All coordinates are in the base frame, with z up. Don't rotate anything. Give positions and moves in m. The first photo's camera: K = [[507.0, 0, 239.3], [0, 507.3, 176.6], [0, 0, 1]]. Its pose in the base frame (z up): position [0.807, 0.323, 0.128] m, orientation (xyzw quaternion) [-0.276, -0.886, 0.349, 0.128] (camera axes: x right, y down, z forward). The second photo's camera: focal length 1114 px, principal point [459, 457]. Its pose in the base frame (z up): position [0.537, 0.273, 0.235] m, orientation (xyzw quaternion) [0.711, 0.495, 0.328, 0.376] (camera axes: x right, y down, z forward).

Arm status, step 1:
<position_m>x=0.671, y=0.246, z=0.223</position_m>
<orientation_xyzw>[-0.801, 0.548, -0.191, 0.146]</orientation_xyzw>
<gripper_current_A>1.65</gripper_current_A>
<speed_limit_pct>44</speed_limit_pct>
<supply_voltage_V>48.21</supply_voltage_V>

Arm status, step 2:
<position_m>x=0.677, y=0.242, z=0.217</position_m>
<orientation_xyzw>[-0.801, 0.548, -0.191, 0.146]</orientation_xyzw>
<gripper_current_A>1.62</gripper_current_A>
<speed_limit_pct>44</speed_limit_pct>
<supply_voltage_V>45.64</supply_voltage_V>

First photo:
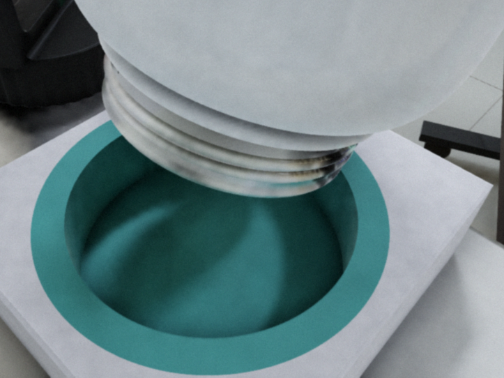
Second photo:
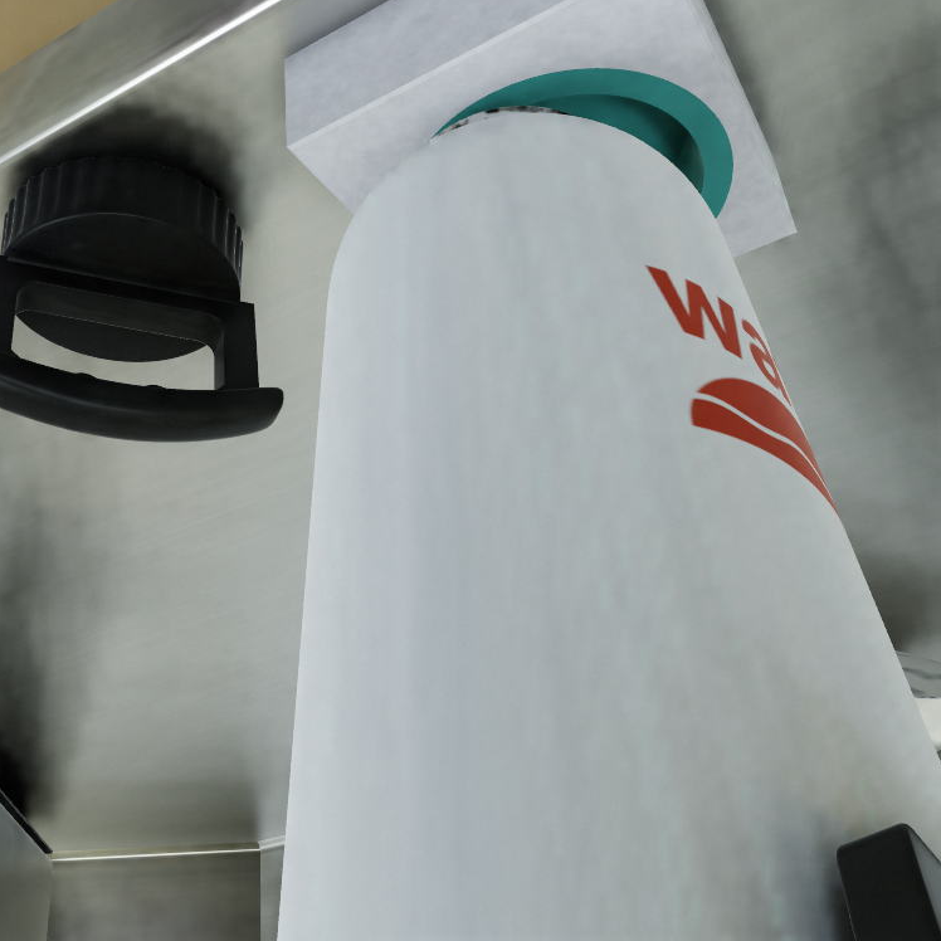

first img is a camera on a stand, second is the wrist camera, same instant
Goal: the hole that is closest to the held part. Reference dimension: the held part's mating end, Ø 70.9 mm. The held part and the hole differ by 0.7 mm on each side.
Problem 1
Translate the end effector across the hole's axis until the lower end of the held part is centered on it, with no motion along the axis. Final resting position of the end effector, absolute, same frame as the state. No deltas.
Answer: x=0.690, y=0.255, z=0.217
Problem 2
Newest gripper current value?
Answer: 1.62 A
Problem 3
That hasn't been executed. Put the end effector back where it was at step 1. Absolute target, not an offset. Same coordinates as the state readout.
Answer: x=0.671, y=0.246, z=0.223
